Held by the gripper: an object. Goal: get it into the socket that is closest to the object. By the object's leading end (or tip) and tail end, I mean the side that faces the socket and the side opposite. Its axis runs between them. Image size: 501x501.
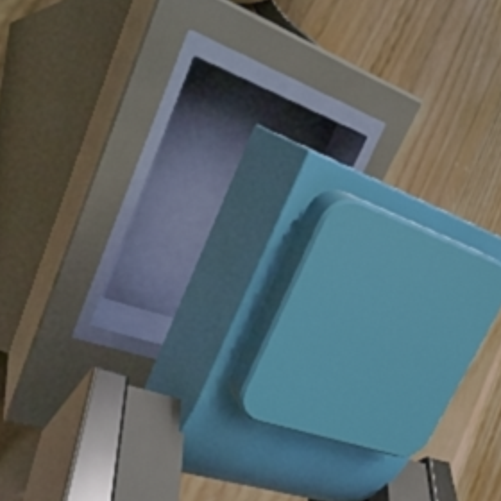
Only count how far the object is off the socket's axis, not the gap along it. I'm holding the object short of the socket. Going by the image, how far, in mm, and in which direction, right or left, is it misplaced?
1.1 mm, right
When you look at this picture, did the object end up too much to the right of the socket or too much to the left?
right
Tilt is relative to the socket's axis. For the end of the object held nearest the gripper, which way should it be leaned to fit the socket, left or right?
left
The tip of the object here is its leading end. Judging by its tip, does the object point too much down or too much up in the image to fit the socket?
down
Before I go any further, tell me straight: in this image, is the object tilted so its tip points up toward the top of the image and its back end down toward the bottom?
No
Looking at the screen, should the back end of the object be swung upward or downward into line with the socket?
downward
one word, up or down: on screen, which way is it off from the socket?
down
